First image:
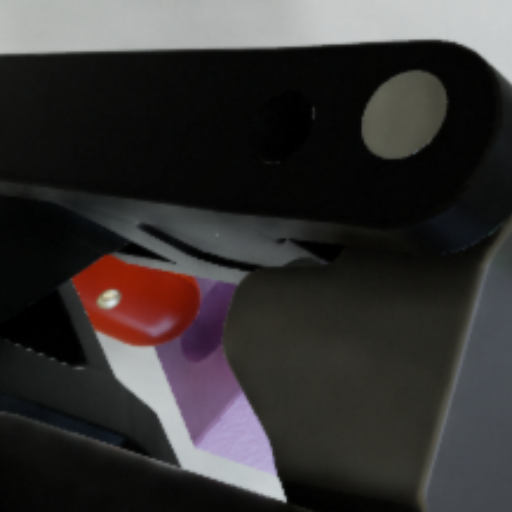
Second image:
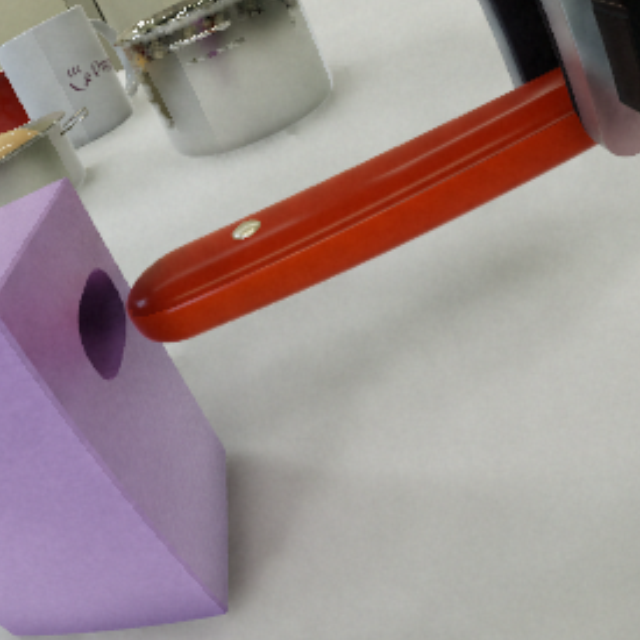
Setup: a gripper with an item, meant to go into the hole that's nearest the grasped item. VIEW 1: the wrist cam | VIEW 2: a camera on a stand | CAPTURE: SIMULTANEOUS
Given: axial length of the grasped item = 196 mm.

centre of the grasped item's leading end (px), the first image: (187, 318)
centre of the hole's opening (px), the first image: (217, 314)
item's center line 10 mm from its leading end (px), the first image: (146, 299)
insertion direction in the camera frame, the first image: [0.76, 0.41, 0.51]
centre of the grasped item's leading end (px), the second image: (132, 312)
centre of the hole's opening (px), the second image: (104, 320)
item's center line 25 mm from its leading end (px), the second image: (296, 244)
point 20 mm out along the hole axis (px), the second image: (242, 268)
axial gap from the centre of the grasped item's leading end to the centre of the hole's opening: 2 mm
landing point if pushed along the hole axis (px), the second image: (117, 317)
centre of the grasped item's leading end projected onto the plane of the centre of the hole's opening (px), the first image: (197, 322)
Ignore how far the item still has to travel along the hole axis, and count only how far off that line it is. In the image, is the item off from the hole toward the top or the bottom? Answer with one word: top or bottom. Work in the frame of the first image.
bottom
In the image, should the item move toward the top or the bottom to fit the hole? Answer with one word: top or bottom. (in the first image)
top
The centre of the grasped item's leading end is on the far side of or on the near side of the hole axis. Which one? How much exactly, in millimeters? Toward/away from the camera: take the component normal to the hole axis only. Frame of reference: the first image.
4 mm to the far side
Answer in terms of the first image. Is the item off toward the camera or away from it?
away
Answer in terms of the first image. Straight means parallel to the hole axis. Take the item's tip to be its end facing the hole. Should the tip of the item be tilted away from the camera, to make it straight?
No
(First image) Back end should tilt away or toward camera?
away
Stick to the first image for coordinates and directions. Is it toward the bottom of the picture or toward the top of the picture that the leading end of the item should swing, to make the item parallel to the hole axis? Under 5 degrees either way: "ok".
ok
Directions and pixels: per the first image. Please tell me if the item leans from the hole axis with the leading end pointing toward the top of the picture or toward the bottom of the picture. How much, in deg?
1 degree down
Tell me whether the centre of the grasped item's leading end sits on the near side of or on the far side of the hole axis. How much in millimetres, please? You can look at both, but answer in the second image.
5 mm to the far side
